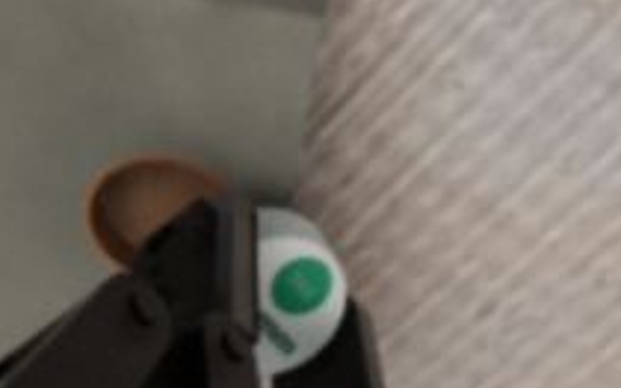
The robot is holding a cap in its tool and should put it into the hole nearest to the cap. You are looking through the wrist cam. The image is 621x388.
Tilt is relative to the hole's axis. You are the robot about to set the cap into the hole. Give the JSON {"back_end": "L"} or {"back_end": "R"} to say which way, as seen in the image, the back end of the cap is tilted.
{"back_end": "R"}
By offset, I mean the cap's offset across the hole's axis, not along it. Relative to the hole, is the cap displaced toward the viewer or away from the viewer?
Away from the viewer
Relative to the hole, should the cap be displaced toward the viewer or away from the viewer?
Toward the viewer
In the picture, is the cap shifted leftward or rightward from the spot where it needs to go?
It's shifted rightward.
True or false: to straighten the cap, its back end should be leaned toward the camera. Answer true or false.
false
